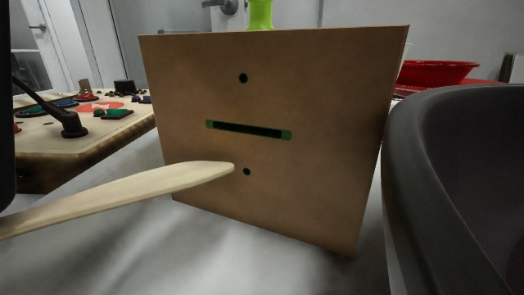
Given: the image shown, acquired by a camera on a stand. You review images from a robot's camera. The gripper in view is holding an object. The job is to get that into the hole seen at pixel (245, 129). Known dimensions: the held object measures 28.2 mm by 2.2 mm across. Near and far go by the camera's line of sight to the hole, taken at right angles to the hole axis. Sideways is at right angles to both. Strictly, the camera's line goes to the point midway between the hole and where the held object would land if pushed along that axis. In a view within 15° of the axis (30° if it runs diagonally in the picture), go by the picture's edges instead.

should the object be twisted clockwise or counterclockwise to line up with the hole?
clockwise
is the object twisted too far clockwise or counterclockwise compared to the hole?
counterclockwise
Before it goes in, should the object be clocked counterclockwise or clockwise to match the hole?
clockwise
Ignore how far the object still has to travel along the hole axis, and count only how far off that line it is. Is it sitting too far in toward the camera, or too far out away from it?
Too far out away from it
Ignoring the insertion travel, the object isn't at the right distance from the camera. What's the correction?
Bring it closer to the camera.
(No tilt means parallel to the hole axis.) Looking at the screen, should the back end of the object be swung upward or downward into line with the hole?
downward
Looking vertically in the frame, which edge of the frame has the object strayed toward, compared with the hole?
The bottom edge
